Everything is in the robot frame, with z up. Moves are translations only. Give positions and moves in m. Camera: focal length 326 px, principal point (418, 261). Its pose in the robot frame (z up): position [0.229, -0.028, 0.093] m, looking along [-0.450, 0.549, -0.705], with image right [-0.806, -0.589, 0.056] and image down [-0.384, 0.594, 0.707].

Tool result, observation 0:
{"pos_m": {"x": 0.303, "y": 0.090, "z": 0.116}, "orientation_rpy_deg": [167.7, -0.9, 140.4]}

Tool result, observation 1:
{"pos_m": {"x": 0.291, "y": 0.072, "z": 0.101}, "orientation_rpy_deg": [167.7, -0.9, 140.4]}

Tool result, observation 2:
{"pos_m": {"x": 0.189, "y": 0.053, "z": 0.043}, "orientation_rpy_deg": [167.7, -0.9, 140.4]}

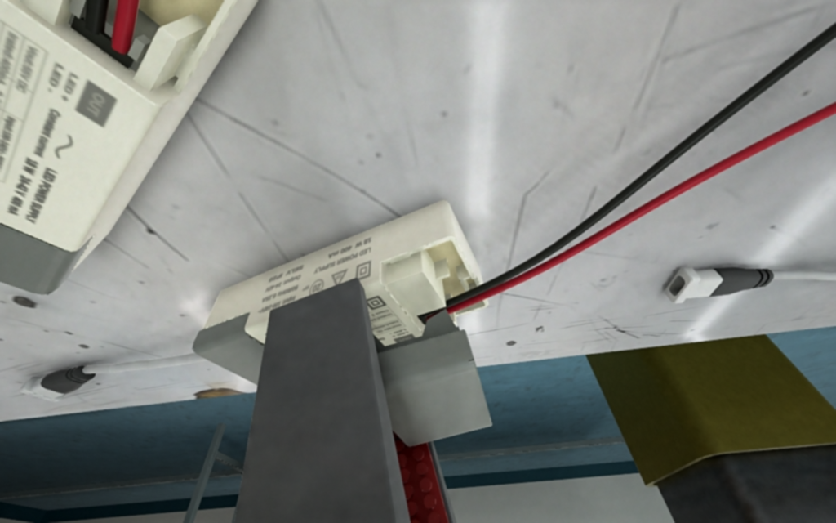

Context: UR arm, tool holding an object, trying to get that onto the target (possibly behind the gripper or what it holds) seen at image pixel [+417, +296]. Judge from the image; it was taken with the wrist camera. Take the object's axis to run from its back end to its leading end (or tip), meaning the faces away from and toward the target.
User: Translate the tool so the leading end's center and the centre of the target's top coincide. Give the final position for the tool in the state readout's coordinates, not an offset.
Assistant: {"x": 0.189, "y": 0.052, "z": 0.023}

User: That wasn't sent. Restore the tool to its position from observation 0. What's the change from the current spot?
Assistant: {"x": 0.114, "y": 0.037, "z": 0.073}

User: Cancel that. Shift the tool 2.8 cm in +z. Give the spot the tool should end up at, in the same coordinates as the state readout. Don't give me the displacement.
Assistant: {"x": 0.189, "y": 0.053, "z": 0.071}
